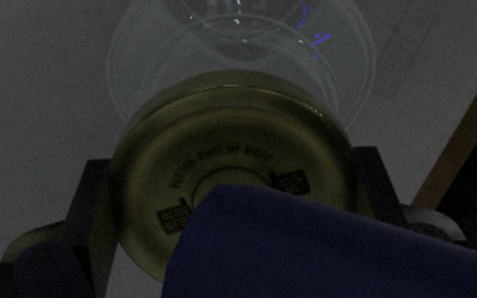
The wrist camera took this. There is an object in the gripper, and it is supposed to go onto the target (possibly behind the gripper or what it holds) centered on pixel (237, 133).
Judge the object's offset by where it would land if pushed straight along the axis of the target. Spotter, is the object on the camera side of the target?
No

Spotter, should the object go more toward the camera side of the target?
Yes
